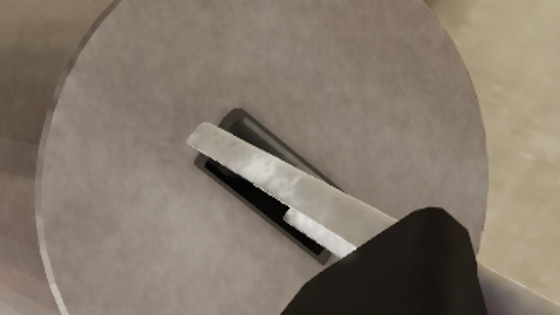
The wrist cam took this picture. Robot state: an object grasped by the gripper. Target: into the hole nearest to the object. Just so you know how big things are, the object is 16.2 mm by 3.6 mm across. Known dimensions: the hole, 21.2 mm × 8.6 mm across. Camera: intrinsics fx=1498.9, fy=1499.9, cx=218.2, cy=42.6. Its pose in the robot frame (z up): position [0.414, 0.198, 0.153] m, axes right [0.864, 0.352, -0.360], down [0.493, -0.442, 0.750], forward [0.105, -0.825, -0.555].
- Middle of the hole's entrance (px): [279, 185]
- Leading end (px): [245, 170]
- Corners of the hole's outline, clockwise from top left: [239, 112], [352, 203], [318, 256], [203, 166]
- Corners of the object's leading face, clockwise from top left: [204, 118], [303, 198], [285, 221], [185, 141]
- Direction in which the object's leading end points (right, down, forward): [-0.22, -0.06, 0.97]
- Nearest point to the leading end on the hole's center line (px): [322, 193]
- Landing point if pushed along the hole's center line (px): [205, 163]

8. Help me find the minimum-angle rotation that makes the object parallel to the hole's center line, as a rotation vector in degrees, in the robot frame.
[-9, 5, -7]

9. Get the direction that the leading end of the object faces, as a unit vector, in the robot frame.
[-0.12, -0.86, -0.51]

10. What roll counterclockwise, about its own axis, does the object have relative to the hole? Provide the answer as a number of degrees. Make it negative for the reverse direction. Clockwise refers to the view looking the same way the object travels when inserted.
-1

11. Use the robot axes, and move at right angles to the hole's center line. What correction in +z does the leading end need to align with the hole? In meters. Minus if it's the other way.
-0.0035

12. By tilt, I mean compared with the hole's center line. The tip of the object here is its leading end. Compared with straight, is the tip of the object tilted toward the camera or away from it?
The tip is tilted 11° away from the camera.

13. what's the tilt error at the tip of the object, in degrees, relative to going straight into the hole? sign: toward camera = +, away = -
-11°

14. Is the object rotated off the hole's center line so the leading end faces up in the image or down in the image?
Up

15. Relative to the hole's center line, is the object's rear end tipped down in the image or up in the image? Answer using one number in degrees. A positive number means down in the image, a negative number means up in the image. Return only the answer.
6

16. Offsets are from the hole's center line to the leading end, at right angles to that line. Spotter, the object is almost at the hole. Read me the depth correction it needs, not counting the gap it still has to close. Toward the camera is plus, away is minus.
-11.2 mm

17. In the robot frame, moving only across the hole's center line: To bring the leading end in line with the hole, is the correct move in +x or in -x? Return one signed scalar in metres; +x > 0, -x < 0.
0.0105

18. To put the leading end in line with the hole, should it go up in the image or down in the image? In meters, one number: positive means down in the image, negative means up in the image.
0.0011

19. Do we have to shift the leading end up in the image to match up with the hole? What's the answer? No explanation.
No
